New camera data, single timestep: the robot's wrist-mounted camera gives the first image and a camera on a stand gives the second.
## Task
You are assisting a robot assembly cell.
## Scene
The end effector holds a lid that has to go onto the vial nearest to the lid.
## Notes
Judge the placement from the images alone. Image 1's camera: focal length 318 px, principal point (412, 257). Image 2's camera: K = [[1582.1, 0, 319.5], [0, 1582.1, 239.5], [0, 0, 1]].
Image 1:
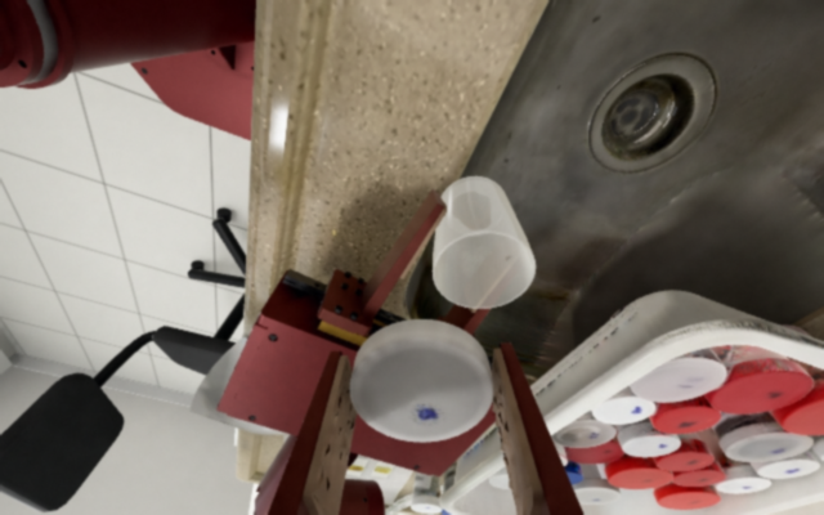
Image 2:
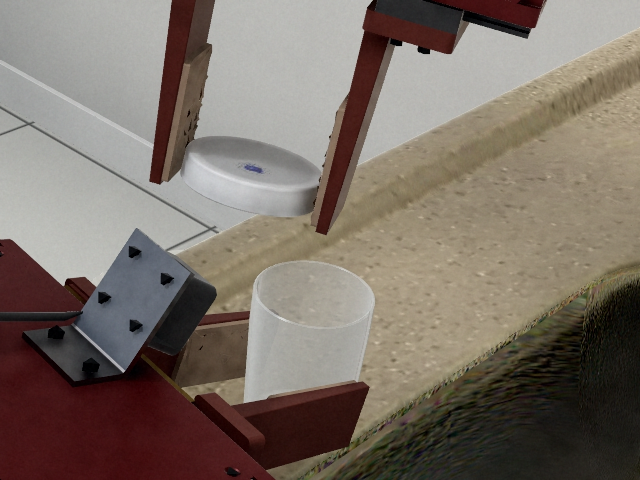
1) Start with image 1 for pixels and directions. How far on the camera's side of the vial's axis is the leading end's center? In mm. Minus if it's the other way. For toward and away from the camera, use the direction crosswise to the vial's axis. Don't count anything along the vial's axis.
-8.6
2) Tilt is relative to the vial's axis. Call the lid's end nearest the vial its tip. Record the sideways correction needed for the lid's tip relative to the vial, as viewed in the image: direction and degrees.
Right, 4°
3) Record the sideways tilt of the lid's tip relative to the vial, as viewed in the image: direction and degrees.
Left, 4°
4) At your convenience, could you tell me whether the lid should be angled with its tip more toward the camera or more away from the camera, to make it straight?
Toward
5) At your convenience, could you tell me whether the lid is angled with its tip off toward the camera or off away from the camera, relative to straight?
Away
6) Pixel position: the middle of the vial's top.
(483, 274)
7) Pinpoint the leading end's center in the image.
(421, 373)
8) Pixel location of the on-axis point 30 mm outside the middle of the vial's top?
(492, 336)
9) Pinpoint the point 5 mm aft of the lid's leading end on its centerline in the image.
(421, 385)
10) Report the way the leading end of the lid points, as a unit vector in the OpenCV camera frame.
[0.02, -0.43, 0.90]
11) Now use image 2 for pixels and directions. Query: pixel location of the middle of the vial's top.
(314, 292)
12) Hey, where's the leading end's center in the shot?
(249, 188)
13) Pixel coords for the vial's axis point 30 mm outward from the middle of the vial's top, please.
(325, 213)
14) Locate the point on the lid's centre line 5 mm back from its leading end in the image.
(253, 173)
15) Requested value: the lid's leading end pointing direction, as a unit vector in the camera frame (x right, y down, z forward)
[-0.24, 0.91, 0.35]
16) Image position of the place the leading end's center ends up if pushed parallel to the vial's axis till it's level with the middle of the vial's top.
(238, 289)
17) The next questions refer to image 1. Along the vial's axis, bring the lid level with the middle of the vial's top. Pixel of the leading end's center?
(426, 291)
